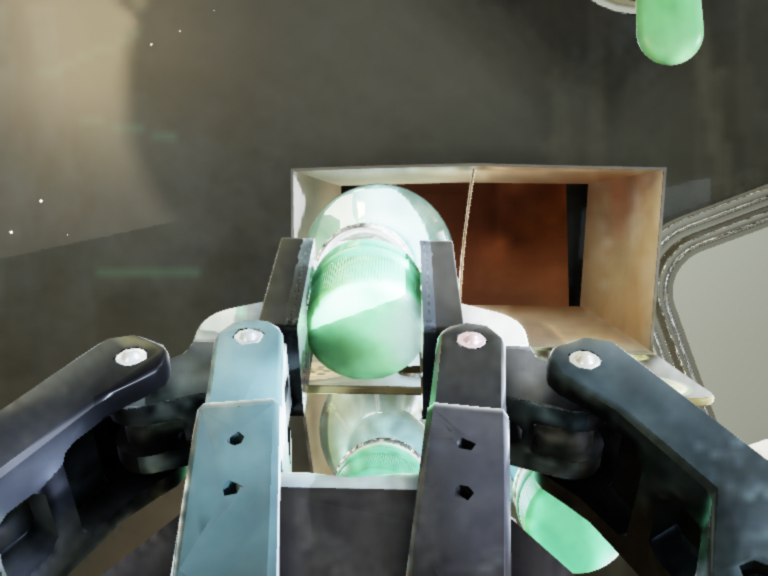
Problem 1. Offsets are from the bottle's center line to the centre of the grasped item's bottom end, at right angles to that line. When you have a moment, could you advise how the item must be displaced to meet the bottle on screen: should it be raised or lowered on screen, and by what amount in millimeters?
Raised, 0.6 mm
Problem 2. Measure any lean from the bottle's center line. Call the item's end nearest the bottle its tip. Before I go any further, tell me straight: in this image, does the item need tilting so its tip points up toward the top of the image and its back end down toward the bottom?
No
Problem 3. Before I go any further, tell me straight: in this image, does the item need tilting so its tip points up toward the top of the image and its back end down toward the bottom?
No
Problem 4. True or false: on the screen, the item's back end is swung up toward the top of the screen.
False
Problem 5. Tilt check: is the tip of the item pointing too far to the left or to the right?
left
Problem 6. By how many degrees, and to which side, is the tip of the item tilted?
2° to the left
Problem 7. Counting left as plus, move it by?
2.8 mm
